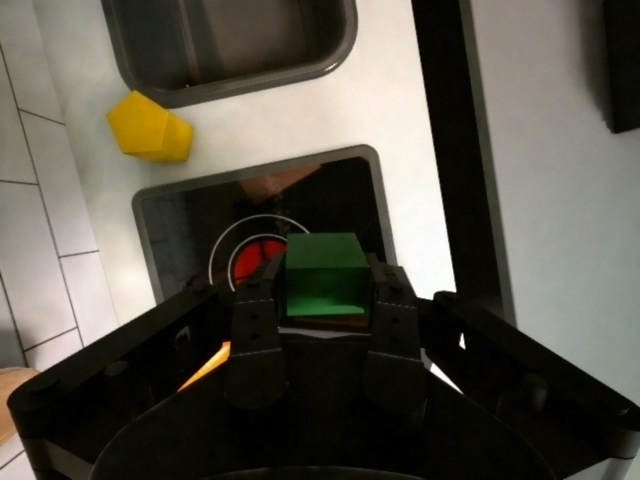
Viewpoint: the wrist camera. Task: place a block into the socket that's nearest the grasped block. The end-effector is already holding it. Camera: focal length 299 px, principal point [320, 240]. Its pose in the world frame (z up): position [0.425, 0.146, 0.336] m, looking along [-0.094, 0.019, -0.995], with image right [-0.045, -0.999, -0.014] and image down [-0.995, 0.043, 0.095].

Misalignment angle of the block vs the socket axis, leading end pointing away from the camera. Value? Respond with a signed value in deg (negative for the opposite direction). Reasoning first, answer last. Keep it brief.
Leading end at [322, 291]
20 mm back along its center line: [323, 258]
If it were straight, that would be at [325, 258]
The difference has a component of 0.6 px toward the camera
At about 0.89 px/mm, that's 0.6 / 0.89 = 0.7 mm
Its back end leans asin(0.7 / 20) = 2° that way, so its leading end points away from the camera
Final answer: 2
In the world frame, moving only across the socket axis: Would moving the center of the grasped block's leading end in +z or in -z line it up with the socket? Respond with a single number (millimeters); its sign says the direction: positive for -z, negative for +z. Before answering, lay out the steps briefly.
Move right ≈ 9.2 mm, along [-0.14, -0.99, 0.05]
Move away from the camera ≈ 4.1 mm, along [0.29, -0.09, -0.95]
z: 9.2 × 0.05 + 4.1 × -0.95 = -3.4 mm
Final answer: 3.4
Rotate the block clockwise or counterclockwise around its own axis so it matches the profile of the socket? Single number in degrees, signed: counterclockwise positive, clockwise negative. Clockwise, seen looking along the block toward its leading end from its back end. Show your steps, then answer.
Across its leading end, its midline runs from [287, 292] to [357, 290]
Matched to the socket, that would run from [287, 290] to [357, 292]
So it's rolled about 6° counterclockwise
Final answer: -6
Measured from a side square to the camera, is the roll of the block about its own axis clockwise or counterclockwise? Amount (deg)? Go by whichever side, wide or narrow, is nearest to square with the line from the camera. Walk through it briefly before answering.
Across its leading end, its midline runs from [287, 292] to [357, 290]
Square to the camera, that would run from [287, 290] to [357, 292]
So it's rolled about 6° counterclockwise
Final answer: Counterclockwise, 6°
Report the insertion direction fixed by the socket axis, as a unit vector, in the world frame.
[-0.95, 0.12, -0.30]
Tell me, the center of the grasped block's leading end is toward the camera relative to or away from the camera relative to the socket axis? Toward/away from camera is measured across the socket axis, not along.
Toward
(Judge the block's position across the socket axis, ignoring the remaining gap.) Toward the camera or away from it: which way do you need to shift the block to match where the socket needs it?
Away
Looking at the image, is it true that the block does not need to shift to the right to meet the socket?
No
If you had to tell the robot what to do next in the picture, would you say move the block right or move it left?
I'd say move it right.
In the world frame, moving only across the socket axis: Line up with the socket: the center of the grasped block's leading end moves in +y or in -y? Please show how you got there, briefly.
Move right ≈ 9.2 mm, along [-0.14, -0.99, 0.05]
Move away from the camera ≈ 4.1 mm, along [0.29, -0.09, -0.95]
y: 9.2 × -0.99 + 4.1 × -0.09 = -9.5 mm
Final answer: -y
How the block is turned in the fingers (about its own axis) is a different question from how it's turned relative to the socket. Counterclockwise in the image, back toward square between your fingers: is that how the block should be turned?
No
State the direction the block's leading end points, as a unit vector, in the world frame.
[-0.94, 0.07, -0.33]
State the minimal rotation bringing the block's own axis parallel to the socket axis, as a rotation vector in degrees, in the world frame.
[1, 2, -3]
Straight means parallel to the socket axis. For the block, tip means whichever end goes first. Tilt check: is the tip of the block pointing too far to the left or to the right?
right
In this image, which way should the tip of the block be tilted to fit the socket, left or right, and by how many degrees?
Left, 3 degrees
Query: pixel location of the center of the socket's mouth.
[339, 297]
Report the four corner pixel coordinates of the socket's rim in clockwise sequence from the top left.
[305, 275], [370, 280], [381, 323], [299, 317]
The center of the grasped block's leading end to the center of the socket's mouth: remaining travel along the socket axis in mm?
4.9 mm
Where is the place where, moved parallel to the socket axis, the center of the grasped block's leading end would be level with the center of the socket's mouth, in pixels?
[322, 299]
